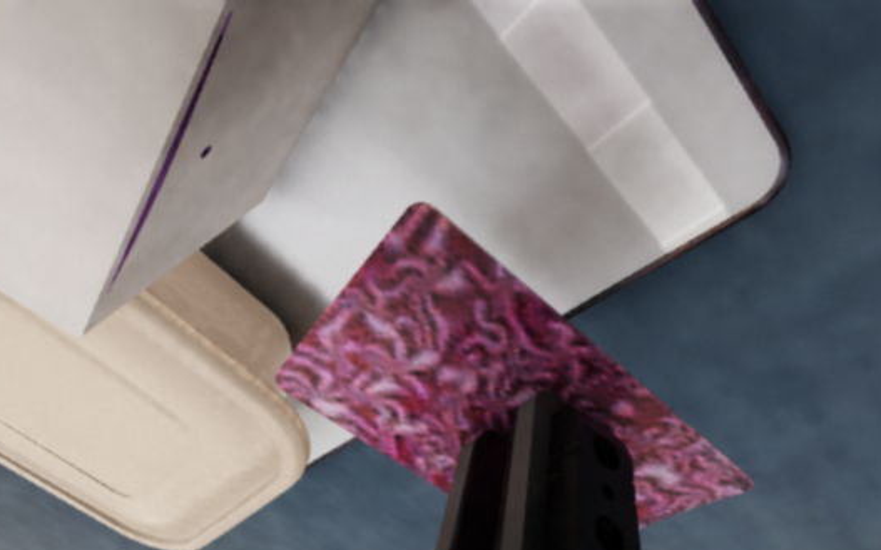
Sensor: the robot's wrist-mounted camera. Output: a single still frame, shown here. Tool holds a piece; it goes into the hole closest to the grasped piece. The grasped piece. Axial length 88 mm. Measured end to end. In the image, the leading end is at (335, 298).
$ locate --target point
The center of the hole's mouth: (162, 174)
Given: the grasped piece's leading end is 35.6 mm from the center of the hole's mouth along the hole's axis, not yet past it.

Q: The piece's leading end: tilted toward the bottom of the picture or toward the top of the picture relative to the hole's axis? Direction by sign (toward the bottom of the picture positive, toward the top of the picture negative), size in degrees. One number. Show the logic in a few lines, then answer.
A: Leading end at (335, 298)
50 mm back along its center line: (532, 440)
If it were straight, that would be at (533, 441)
The difference has a component of 0.2 px toward the top of the picture
At about 4.73 px/mm, that's 0.2 / 4.73 = 0.0 mm
Its tail end leans asin(0.0 / 50) = 0° that way
=> 0
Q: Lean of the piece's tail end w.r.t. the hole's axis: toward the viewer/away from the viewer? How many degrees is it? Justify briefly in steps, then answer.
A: If it were straight, the piece would be seen about 90° from end-on
It's seen about 91° from end-on
Its tail end leans 91 - 90 = 1° away from the viewer, so its leading end points toward the viewer
=> 1° away
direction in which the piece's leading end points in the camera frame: [-0.76, -0.59, -0.29]
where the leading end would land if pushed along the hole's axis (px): (159, 172)
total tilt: 0°
